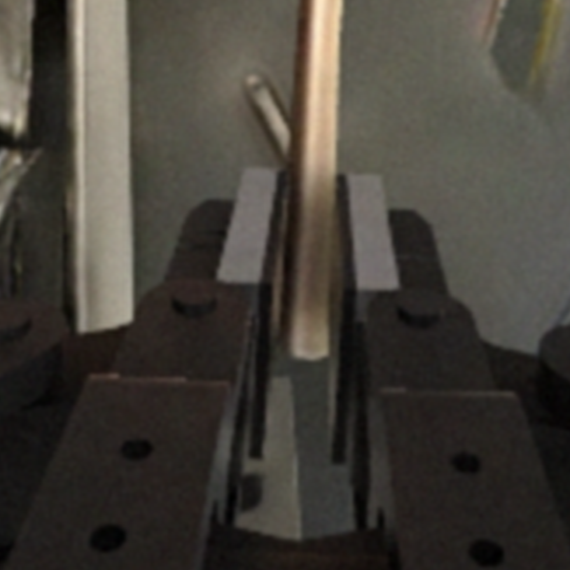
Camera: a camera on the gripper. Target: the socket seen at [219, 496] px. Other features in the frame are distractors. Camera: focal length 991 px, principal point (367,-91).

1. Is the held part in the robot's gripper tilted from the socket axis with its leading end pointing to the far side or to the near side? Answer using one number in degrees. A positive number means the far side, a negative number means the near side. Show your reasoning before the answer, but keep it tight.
If it were straight, the held part would be seen about 66° from end-on
It's seen about 65° from end-on
Its tail end leans 66 - 65 = 1° to the near side, so its leading end points to the far side
Final answer: 1
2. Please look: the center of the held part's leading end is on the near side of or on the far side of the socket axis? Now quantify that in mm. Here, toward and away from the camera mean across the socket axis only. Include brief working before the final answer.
Leading end at (302,352), socket at (219,496)
Gap along the axis ≈ 15.7 mm
Pushed straight in, it lands at (308,454)
Its miss has a component of 28.5 px to the far side
Scale that way ≈ 3.85 px/mm
Offset = 28.5 / 3.85 = 7.4 mm
Final answer: 7.4 mm to the far side
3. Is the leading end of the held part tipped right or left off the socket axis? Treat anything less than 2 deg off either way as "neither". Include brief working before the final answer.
Leading end at (302,352)
50 mm back along its center line: (322,23)
If it were straight, that would be at (280,23)
The difference has a component of 41.2 px right
At about 6.63 px/mm, that's 41.2 / 6.63 = 6.2 mm
Its tail end leans asin(6.2 / 50) = 7° that way, so its leading end points left
Final answer: Left
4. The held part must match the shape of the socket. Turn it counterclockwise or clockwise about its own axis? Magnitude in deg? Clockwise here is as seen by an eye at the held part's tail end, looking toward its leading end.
1 deg counterclockwise
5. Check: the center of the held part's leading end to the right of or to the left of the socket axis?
Right
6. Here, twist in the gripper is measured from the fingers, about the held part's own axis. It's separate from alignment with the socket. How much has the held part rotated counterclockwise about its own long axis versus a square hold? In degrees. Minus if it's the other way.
2
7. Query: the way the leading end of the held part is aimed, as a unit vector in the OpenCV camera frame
[-0.06, 1.00, 0.01]
